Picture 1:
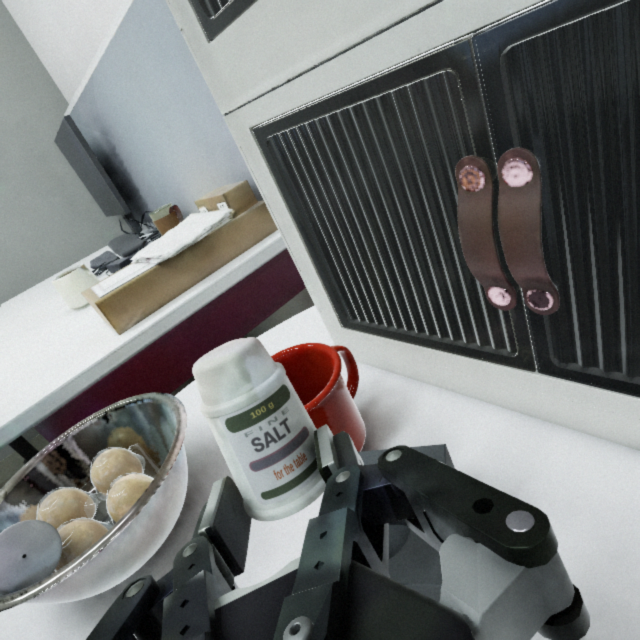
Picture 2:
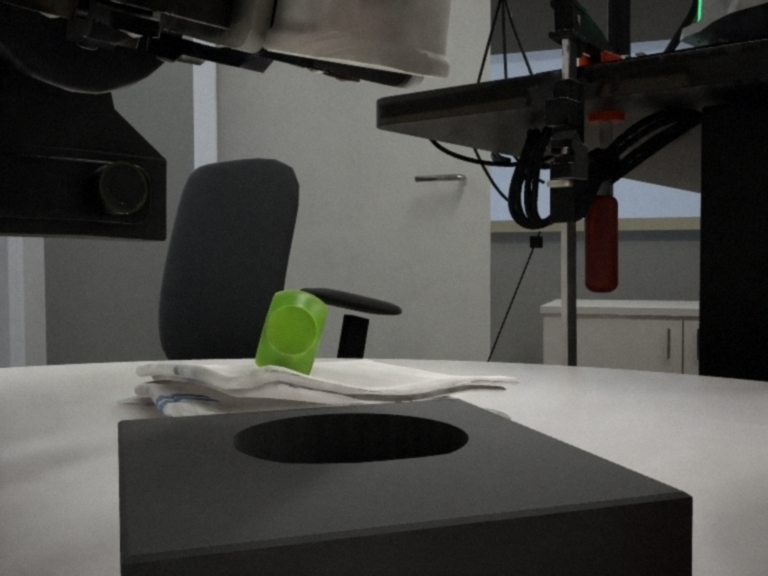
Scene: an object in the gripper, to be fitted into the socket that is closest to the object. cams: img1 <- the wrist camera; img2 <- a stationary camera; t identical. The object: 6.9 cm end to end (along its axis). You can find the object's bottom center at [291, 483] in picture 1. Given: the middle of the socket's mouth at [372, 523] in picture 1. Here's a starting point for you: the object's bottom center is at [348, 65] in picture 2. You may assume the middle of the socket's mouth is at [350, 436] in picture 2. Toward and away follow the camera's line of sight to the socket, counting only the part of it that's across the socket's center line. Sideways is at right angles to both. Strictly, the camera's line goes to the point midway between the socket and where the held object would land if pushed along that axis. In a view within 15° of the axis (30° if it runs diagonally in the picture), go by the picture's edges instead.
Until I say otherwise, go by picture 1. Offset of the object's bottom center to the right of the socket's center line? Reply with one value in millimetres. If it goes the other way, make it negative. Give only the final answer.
-22.9
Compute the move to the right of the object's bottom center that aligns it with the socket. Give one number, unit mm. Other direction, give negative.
22.9
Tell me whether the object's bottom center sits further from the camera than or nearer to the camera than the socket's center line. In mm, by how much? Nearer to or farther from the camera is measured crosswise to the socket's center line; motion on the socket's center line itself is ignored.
Nearer, 15.6 mm
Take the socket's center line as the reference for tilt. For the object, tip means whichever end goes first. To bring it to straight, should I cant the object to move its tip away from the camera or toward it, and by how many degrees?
Tip away from the camera, 15°
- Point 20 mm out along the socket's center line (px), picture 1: [360, 503]
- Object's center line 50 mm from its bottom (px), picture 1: [241, 387]
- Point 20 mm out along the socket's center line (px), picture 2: [350, 332]
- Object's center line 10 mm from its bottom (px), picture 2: [355, 18]
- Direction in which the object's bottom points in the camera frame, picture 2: [-0.17, 0.95, 0.25]
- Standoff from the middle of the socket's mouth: 77.4 mm
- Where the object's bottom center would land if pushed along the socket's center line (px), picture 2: [350, 408]
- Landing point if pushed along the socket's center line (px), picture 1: [353, 572]
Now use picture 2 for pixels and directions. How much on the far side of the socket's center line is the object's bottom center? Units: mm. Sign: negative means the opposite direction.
27.7
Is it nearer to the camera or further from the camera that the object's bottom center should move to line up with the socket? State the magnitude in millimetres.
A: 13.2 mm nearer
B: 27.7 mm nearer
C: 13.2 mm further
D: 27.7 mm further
B
